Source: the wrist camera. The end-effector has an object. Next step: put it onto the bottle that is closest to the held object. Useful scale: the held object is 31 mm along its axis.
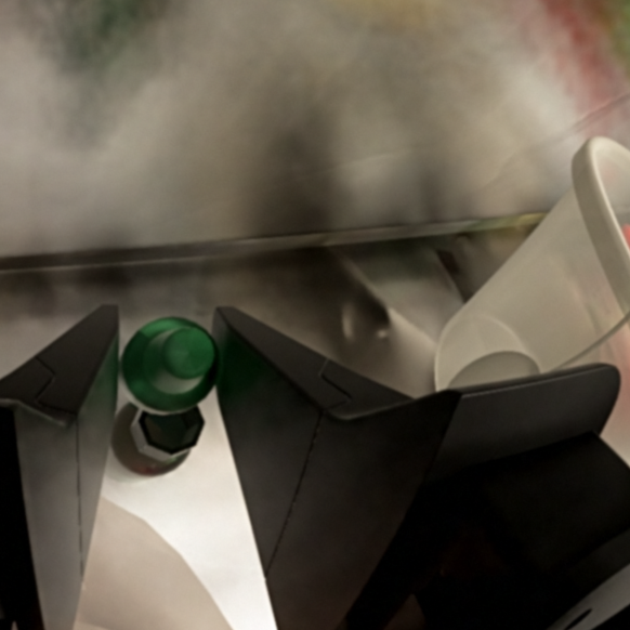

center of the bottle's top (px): (171, 421)
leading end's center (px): (163, 369)
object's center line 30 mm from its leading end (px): (179, 350)
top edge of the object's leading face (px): (162, 325)
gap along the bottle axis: 7.5 mm
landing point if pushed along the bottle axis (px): (156, 379)
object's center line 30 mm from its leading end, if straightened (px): (202, 317)
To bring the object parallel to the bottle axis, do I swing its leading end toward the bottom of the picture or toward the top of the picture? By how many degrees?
down, 11°
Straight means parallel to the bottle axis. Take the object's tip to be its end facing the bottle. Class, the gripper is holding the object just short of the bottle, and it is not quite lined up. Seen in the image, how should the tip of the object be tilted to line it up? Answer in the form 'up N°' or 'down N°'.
down 11°
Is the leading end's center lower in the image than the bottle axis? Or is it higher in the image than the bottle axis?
higher
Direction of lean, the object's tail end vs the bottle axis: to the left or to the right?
left
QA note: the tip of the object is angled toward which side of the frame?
Right
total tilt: 14°
